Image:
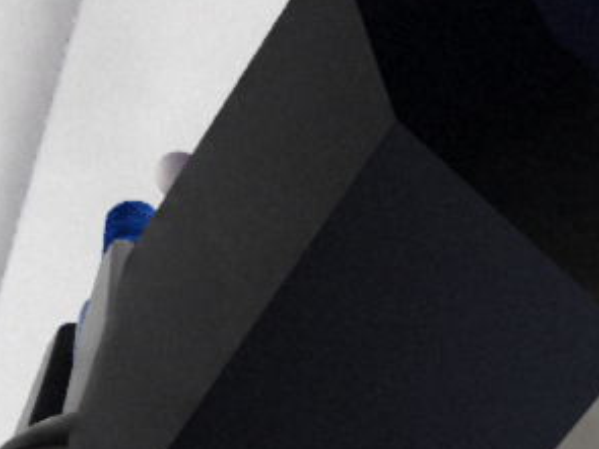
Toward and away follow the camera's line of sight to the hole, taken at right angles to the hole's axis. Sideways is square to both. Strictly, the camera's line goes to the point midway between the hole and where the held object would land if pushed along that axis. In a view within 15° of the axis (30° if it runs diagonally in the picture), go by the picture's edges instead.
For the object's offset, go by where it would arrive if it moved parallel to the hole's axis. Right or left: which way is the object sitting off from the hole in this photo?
left
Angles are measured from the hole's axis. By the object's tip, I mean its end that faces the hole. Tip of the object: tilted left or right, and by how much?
Left by 14°
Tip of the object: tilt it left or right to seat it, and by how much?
Right by 14°
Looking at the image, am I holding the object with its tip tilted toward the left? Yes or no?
Yes
